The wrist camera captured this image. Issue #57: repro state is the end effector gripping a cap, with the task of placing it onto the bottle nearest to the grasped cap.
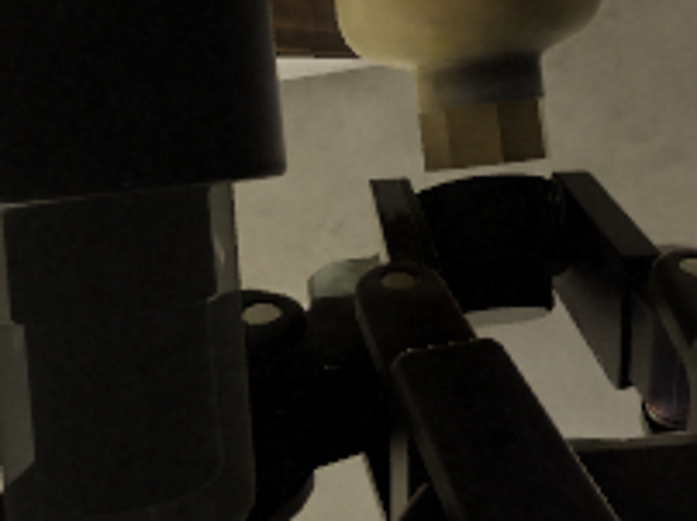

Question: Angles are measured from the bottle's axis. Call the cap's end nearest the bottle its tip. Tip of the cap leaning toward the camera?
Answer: No
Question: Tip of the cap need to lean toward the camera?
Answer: Yes
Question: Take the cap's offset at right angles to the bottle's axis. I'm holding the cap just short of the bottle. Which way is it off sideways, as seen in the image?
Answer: Left.
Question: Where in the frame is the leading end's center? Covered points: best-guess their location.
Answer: (482,198)
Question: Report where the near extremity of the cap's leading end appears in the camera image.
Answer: (478,174)
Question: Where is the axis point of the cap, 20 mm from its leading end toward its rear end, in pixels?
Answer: (498,313)
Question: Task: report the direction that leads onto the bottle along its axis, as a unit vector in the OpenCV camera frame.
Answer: [-0.12, -0.99, 0.06]
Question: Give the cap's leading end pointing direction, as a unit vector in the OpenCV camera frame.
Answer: [-0.07, -0.92, 0.38]
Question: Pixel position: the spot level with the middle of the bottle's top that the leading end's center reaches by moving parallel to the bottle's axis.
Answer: (478,165)
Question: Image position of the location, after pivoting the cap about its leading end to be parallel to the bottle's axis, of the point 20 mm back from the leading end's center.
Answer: (497,313)
